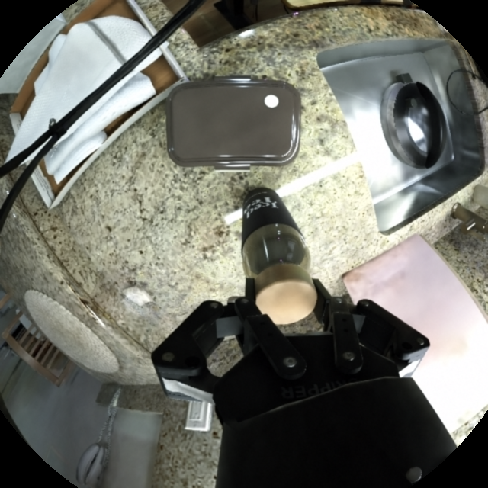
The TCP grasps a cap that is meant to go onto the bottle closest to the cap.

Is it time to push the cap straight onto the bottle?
Yes. It's lined up and straight, so slide it straight on.
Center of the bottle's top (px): (281, 282)
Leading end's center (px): (282, 286)
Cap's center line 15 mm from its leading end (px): (284, 299)
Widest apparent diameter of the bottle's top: 48 px
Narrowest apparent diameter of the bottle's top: 36 px
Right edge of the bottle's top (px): (305, 276)
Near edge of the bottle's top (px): (277, 263)
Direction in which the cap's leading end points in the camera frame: [0.03, -0.49, 0.87]
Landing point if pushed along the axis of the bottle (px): (281, 283)
